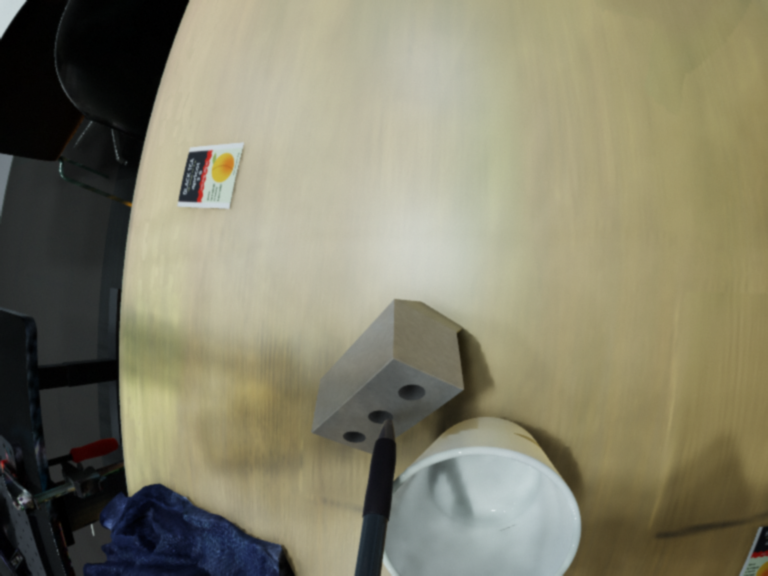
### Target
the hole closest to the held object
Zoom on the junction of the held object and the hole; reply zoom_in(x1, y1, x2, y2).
zoom_in(330, 390, 440, 500)
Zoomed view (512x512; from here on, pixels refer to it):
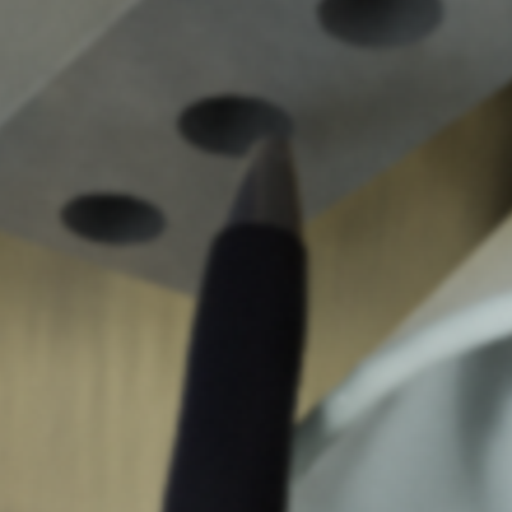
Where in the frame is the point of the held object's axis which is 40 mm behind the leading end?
[227, 474]
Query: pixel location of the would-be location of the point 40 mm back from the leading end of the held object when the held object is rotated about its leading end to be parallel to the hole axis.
[261, 501]
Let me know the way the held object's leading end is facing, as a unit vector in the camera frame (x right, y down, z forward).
[0.11, -0.51, 0.86]
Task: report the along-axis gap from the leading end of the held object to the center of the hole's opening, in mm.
1.3 mm
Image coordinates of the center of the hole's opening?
[235, 126]
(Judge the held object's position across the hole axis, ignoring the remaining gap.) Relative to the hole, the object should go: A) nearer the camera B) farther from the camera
A
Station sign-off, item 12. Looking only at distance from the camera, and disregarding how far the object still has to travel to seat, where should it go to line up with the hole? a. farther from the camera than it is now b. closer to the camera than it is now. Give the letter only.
b
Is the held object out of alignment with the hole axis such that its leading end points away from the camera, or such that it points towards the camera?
away
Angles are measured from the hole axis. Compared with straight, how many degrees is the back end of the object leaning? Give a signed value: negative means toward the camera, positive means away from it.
-8°
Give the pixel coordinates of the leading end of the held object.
[273, 146]
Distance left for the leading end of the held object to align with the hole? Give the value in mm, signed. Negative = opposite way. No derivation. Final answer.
4.0
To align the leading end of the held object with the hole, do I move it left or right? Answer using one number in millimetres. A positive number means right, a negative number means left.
-4.0
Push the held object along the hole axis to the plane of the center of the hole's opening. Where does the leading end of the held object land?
[273, 136]
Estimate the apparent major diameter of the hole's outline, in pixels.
116 px
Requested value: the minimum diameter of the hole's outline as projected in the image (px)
61 px
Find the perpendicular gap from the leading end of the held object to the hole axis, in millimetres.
4.3 mm
